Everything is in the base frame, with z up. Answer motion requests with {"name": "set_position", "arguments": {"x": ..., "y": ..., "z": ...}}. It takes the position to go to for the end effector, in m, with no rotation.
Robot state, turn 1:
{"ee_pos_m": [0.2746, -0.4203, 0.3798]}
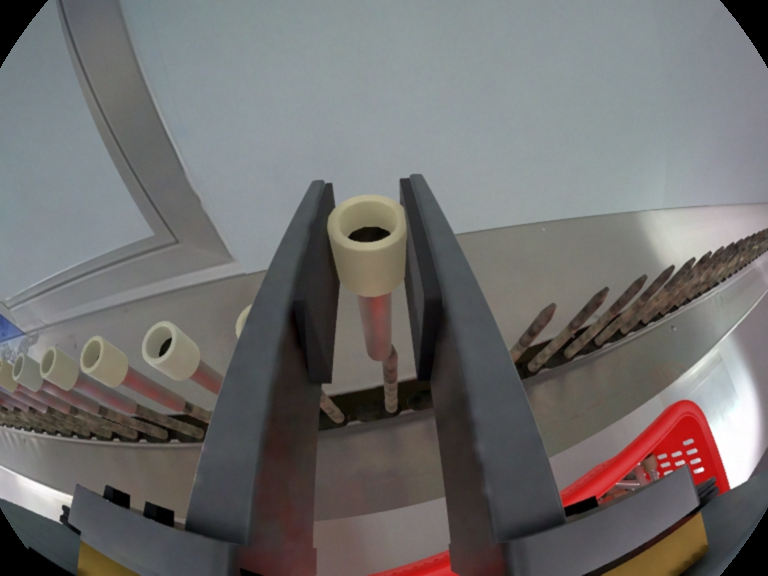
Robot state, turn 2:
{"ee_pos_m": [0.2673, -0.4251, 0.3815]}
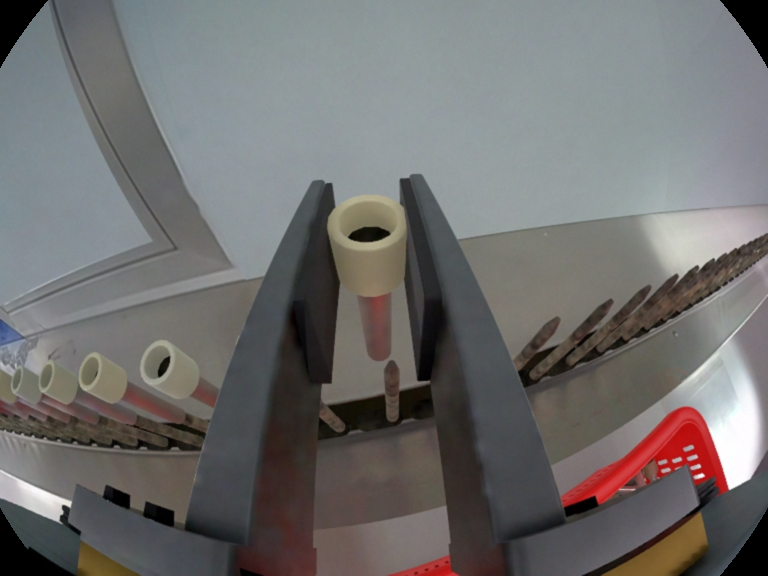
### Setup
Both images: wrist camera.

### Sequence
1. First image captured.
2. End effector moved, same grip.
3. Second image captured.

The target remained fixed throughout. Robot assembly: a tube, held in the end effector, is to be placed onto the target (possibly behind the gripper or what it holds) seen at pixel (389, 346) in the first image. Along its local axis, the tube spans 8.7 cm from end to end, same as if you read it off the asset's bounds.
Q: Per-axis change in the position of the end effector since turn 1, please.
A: [-0.0073, -0.0048, 0.0017]
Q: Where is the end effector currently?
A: [0.2673, -0.4251, 0.3815]
